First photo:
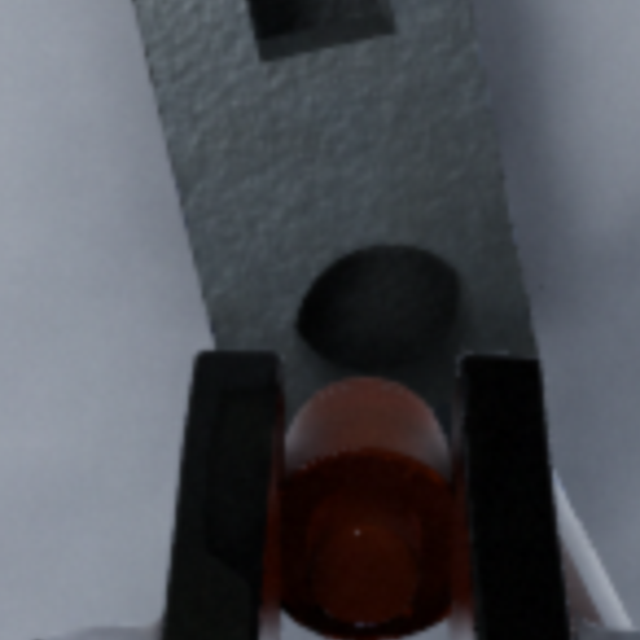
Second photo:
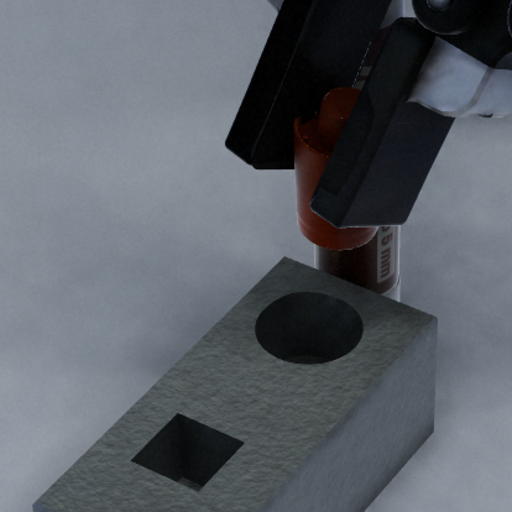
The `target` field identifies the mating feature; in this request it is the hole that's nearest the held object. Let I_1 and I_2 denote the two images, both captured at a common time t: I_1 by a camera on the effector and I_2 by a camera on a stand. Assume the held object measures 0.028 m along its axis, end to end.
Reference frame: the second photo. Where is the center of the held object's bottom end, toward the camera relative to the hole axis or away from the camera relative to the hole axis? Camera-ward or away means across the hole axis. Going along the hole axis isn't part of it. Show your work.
The second photo: leading end at [337, 222], hole at [308, 327]
The first photo: leading end at [365, 448], hole at [390, 335]
Let g be the gap along the axis, d the offset away from the second photo's camera, and s the offset to the right in the second photo
s ≈ 5.6 mm
In the second photo it looks 19.0 mm out along the axis: 0.76 g + 0.65 d - 0.01 s = 19.0
In the first photo it looks 9.5 mm out along the axis: 0.33 g + 0.85 d + 0.41 s = 9.5
Solving: g = 26.7 mm, d = -1.9 mm
=> Toward
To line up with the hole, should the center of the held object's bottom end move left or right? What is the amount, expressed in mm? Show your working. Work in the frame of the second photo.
Leading end at [337, 222], hole at [308, 327]
Gap along the axis ≈ 26.8 mm
Pushed straight in, it lands at [338, 333]
Its miss has a component of 29.2 px right
Scale that way ≈ 5.26 px/mm
Offset = 29.2 / 5.26 = 5.6 mm
=> 5.6 mm left
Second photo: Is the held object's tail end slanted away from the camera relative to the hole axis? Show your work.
If it were straight, the held object would be seen about 52° from end-on
It's seen about 47° from end-on
Its tail end leans 52 - 47 = 5° toward the camera, so its leading end points away from the camera
=> No
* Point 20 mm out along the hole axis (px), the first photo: [412, 398]
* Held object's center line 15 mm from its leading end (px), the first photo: [364, 511]
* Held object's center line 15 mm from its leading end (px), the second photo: [342, 160]
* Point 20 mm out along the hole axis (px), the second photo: [307, 245]
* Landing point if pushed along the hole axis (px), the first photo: [342, 357]
